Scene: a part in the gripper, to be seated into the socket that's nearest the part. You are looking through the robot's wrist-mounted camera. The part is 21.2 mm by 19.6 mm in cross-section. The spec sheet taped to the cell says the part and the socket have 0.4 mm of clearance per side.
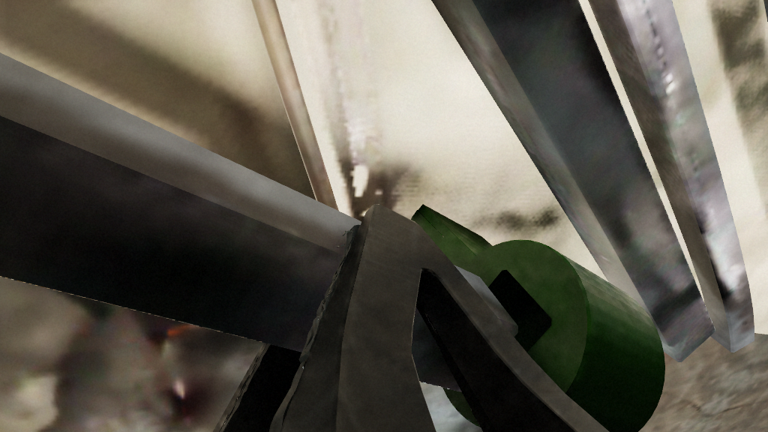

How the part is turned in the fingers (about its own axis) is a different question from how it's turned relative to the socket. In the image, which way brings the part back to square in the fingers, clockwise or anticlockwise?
clockwise
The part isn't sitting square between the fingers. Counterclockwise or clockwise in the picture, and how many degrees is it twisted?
Counterclockwise, 15°
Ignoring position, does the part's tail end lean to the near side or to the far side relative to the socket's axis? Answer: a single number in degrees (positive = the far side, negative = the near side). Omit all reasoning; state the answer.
-1
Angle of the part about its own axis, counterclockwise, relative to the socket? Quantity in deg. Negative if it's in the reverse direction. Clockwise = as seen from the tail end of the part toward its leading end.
-1
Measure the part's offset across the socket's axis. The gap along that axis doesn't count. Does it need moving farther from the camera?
No.
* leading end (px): (469, 331)
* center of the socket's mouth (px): (497, 326)
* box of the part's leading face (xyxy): [428, 274, 520, 395]
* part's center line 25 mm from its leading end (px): (389, 302)
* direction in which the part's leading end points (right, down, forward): [0.78, 0.38, 0.49]
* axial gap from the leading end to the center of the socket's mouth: 4.1 mm
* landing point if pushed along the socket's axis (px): (481, 336)
